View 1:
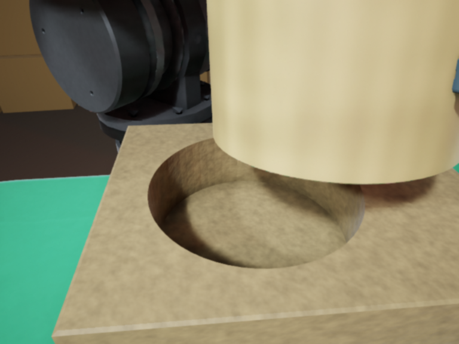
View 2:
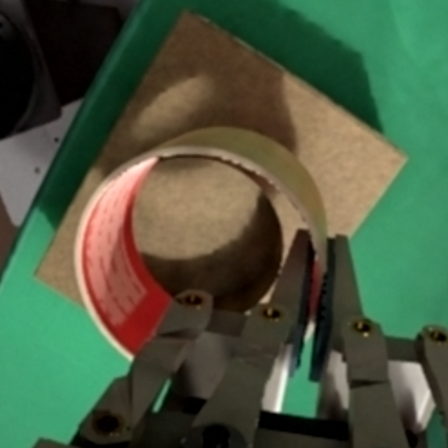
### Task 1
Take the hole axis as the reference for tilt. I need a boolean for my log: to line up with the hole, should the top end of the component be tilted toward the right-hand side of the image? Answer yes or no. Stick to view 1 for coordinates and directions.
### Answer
yes
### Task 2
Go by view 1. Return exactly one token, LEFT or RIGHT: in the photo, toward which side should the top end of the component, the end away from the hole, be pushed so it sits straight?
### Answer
RIGHT
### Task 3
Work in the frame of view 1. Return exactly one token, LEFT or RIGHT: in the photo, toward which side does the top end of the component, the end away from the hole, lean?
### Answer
LEFT
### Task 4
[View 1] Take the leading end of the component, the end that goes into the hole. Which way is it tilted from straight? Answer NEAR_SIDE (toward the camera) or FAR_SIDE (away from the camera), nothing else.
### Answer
NEAR_SIDE
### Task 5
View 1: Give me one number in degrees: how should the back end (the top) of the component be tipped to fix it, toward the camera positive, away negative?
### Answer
+8°
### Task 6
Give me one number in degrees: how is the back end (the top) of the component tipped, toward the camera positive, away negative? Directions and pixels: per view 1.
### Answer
-8°
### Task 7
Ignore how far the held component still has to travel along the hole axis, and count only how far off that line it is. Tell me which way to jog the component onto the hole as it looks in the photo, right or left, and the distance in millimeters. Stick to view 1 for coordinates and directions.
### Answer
Left, 24.3 millimeters
